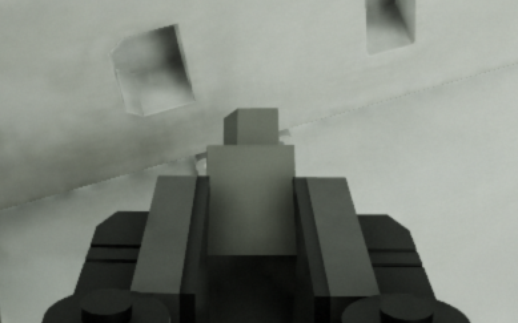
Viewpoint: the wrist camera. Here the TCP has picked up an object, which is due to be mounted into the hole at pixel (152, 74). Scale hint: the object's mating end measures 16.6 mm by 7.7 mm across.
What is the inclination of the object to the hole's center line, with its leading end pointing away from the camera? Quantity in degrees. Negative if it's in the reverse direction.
+11
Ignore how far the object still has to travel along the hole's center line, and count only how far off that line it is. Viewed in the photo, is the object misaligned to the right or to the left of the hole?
Right
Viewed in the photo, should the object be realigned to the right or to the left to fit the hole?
Left
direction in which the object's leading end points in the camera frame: [0.04, -0.63, 0.77]
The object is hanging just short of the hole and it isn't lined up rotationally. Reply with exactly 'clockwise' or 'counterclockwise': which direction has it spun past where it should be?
clockwise
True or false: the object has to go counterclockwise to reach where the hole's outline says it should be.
True.
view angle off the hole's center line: 53°
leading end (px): (251, 147)
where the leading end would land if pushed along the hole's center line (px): (228, 77)
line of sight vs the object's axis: 48°
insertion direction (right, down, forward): [-0.23, -0.71, 0.67]
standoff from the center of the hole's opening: 13.1 mm
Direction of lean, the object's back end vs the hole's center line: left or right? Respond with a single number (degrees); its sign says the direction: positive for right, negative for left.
-14
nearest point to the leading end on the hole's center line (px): (172, 146)
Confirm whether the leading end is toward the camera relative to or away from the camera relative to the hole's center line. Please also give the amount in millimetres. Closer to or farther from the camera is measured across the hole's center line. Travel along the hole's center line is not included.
6.4 mm away
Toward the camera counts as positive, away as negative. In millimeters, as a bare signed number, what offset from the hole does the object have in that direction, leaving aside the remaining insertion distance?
-6.4
